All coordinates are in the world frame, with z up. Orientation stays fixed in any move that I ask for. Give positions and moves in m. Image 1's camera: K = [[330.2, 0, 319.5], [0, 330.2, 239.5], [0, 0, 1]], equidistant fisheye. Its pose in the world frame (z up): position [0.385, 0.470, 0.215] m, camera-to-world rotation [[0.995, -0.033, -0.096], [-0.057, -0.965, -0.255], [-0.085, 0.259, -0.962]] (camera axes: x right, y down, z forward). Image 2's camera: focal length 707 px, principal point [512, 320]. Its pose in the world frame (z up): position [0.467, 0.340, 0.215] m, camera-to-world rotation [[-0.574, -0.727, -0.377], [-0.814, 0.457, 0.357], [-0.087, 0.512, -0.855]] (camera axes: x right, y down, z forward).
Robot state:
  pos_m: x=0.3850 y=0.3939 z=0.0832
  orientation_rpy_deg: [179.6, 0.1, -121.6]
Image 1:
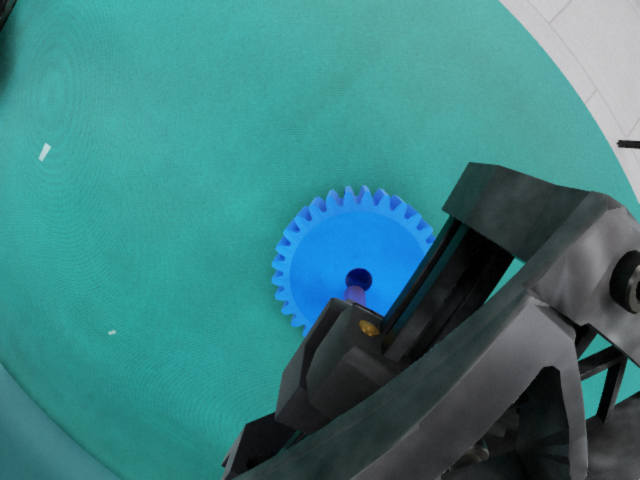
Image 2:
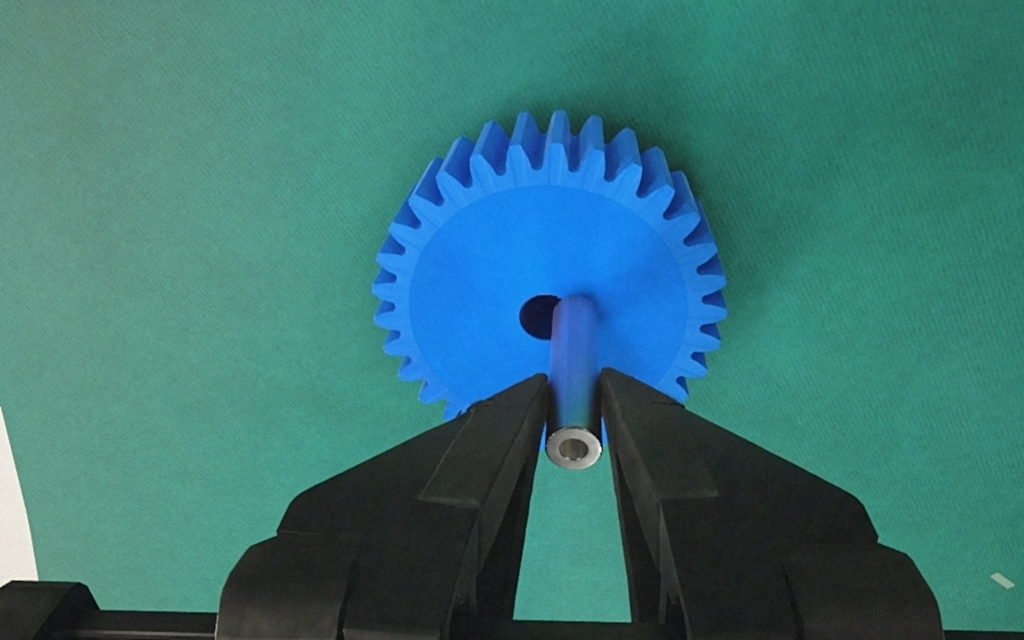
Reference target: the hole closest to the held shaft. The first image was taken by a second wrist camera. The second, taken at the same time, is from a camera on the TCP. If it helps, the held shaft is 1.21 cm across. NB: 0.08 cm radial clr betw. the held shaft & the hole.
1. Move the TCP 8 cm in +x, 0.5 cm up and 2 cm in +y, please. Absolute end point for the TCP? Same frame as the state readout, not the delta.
x=0.4650 y=0.4139 z=0.0882
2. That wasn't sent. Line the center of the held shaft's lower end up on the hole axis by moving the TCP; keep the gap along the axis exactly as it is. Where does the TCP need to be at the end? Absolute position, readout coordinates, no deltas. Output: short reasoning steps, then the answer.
Now at x=0.3850 y=0.3939 z=0.0832
Move by x=0.0026 y=0.0079 z=0.0000
x: 0.3850 + 0.0026 = 0.3876
y: 0.3939 + 0.0079 = 0.4018
z: 0.0832 + 0.0000 = 0.0832
Answer: x=0.3876 y=0.4018 z=0.0832
